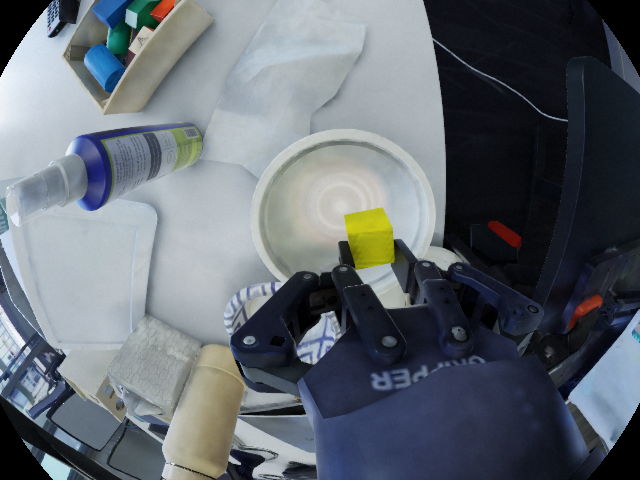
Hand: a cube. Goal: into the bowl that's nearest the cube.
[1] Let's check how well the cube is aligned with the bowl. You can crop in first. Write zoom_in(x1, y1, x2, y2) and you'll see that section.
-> zoom_in(210, 0, 550, 340)
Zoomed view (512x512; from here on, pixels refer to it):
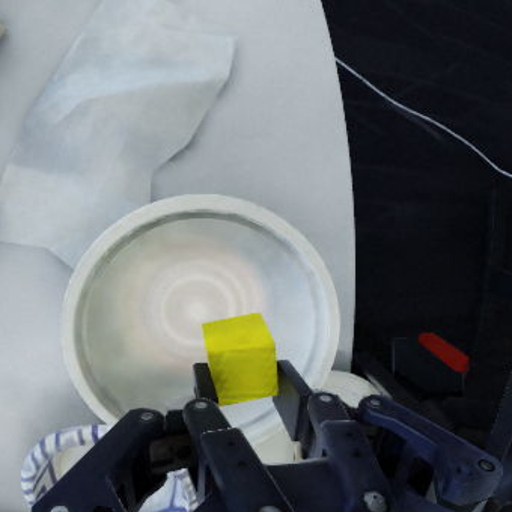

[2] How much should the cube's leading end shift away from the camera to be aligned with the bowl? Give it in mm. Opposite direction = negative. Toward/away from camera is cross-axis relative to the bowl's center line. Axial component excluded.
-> 1

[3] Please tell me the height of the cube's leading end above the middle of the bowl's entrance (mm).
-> 13 mm

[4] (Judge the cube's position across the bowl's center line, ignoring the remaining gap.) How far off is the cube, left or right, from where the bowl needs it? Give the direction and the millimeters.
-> 15 mm right

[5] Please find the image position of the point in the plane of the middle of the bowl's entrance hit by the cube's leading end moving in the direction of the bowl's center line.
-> x=230, y=332

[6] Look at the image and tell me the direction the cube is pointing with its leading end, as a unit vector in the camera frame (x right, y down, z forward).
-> [0.00, -0.55, 0.84]

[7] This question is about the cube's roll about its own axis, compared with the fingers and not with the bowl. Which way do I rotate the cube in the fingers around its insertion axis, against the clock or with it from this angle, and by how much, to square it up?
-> With the clock, 11.5°

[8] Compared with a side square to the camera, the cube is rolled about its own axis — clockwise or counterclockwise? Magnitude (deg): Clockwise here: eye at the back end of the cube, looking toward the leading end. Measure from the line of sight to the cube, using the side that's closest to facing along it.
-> Clockwise, 6.9°

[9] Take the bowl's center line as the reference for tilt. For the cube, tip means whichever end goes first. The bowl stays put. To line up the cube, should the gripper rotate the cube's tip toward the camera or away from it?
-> Rotate the tip 6.7° away from the camera.

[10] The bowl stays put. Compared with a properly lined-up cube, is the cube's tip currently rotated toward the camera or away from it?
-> The tip is rotated 6.7° toward the camera.

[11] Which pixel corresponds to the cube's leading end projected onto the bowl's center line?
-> x=206, y=353

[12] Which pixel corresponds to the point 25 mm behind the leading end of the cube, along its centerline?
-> x=243, y=371

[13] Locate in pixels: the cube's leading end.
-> x=234, y=342
